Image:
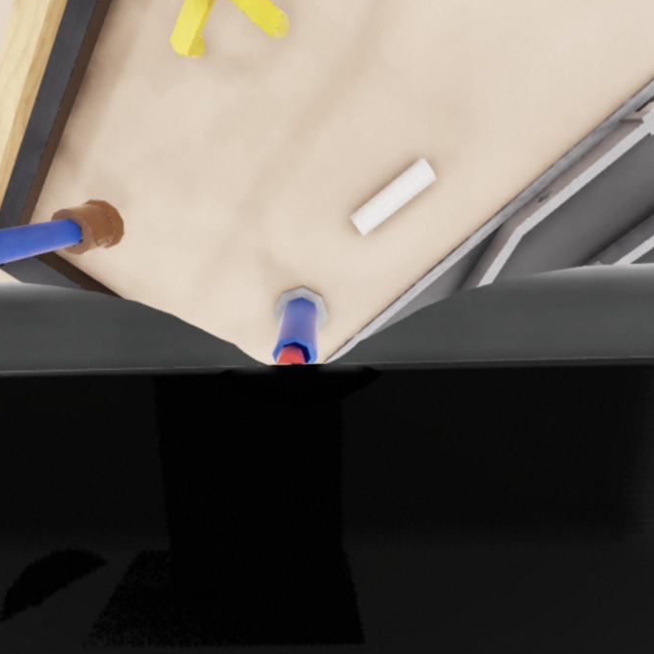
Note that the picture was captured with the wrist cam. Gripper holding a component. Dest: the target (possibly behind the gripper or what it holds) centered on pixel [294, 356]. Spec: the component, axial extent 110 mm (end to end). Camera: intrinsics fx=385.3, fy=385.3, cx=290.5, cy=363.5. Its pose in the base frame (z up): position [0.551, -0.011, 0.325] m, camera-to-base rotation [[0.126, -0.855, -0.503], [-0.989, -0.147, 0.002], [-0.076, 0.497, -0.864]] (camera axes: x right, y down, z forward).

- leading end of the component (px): x=290, y=358
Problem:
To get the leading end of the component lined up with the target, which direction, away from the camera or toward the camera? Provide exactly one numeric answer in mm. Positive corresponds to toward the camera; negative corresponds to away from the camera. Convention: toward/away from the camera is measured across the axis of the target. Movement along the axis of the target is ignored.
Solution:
0.3
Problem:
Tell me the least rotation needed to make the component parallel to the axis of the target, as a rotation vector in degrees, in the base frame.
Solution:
[-3, -13, 0]
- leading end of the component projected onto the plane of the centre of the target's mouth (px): x=291, y=356
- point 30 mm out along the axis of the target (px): x=291, y=378
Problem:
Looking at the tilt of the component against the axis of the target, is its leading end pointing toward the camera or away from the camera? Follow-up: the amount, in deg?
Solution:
away, 13°
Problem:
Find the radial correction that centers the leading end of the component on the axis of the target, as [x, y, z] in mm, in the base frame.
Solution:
[0.3, -2.5, 0.0]
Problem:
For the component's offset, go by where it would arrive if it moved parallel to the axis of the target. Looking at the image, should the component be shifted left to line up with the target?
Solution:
No
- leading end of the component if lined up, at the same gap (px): x=294, y=358
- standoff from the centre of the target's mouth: 2.8 mm
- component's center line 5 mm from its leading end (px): x=290, y=360
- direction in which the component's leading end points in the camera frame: [0.00, -0.30, 0.95]
